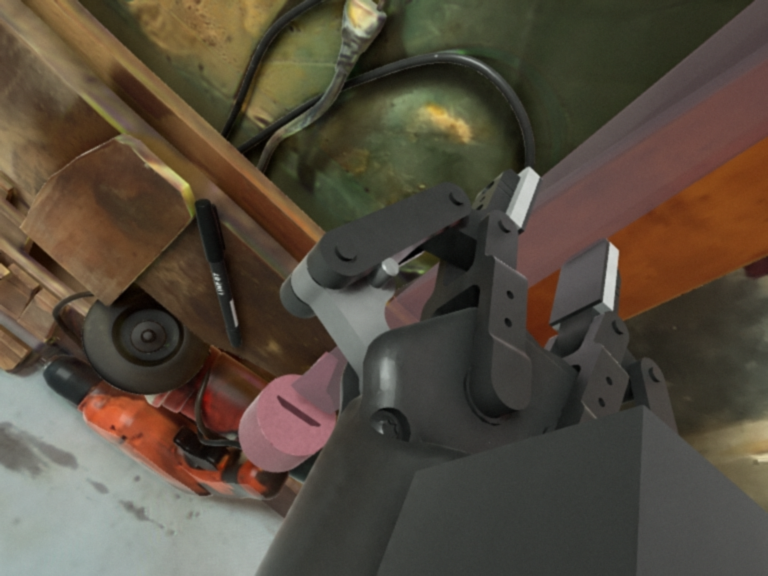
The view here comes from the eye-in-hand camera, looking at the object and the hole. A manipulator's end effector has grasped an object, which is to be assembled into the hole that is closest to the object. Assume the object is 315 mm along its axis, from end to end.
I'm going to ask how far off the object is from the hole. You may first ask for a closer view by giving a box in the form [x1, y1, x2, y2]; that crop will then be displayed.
[260, 340, 360, 440]
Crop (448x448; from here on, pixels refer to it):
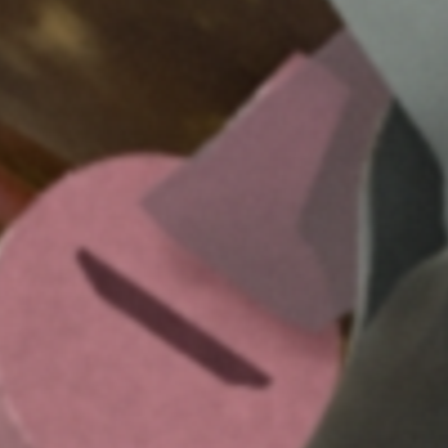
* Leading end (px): [225, 270]
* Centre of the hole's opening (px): [170, 326]
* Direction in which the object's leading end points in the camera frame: [-0.54, 0.47, 0.70]
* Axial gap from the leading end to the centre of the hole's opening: 21.0 mm
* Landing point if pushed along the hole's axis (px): [175, 316]
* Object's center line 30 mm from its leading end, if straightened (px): [304, 196]
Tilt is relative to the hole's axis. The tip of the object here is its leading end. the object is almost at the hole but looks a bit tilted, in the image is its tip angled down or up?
its tip is angled up.
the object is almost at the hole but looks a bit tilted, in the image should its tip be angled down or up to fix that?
its tip should be angled down.
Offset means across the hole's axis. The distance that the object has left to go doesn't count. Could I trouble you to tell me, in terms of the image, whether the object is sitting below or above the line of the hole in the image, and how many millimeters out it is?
Above, 1.8 mm
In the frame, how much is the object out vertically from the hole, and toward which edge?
1.8 mm, toward the top edge
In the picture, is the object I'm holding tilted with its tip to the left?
Yes
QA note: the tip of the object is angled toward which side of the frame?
Left
